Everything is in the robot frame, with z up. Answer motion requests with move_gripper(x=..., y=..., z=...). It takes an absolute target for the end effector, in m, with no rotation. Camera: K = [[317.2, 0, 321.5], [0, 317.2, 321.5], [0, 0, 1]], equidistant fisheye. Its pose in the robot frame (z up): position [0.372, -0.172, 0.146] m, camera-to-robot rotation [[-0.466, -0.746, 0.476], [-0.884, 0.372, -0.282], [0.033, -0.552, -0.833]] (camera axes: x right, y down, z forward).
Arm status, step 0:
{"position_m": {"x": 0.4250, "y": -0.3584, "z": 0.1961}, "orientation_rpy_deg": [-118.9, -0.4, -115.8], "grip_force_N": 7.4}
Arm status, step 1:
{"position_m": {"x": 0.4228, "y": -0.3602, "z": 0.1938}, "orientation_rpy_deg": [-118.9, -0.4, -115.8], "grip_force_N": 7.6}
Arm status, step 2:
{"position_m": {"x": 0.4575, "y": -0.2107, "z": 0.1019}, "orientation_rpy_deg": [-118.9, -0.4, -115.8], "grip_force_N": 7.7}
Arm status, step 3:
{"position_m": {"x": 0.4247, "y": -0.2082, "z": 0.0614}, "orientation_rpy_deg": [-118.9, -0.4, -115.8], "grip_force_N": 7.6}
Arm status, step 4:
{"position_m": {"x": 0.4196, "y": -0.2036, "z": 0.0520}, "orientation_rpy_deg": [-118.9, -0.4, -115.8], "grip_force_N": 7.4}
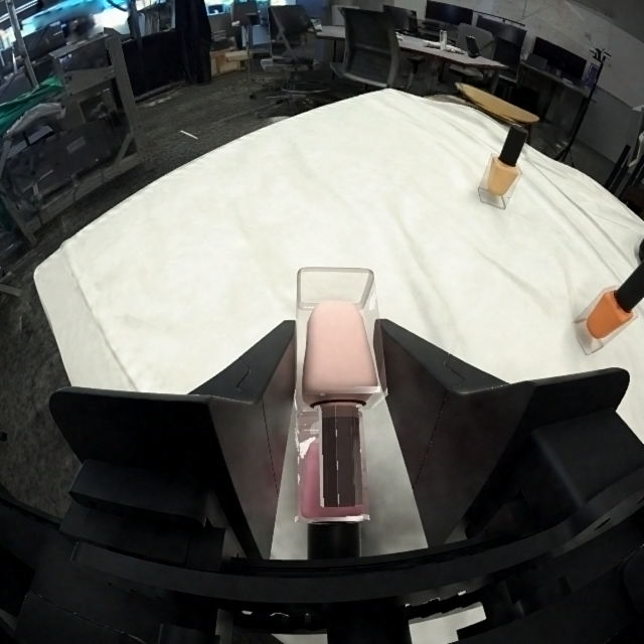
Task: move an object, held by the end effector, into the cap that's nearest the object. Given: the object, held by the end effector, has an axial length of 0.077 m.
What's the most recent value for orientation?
[-118.9, -0.4, -115.8]
